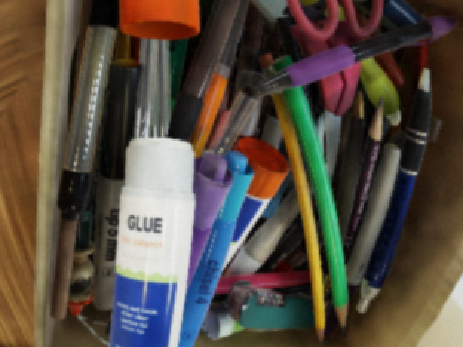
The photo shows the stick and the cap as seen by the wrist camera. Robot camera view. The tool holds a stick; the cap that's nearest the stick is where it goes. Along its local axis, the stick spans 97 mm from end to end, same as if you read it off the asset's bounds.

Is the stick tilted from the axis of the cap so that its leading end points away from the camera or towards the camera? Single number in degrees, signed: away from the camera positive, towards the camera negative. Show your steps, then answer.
Leading end at [160, 141]
50 mm back along its center line: [153, 280]
If it were straight, that would be at [153, 275]
The difference has a component of 6.2 px towards the camera
At about 0.89 px/mm, that's 6.2 / 0.89 = 7.0 mm
Its rear end leans asin(7.0 / 50) = 8° that way, so its leading end points away from the camera
=> 8
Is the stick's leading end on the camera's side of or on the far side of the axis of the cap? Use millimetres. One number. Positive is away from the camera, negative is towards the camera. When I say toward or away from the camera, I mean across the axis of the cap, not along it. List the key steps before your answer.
Leading end at [160, 141], cap at [159, 30]
Gap along the axis ≈ 40.8 mm
Pushed straight in, it lands at [159, 30]
Its miss has a component of 0.2 px away from the camera
Scale that way ≈ 0.73 px/mm
Offset = 0.2 / 0.73 = 0.3 mm
=> 0.3
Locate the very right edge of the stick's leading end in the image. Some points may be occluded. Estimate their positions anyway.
[192, 144]
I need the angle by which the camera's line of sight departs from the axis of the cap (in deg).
74
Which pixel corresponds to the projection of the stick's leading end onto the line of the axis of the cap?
[160, 141]
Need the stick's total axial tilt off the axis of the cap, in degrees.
8
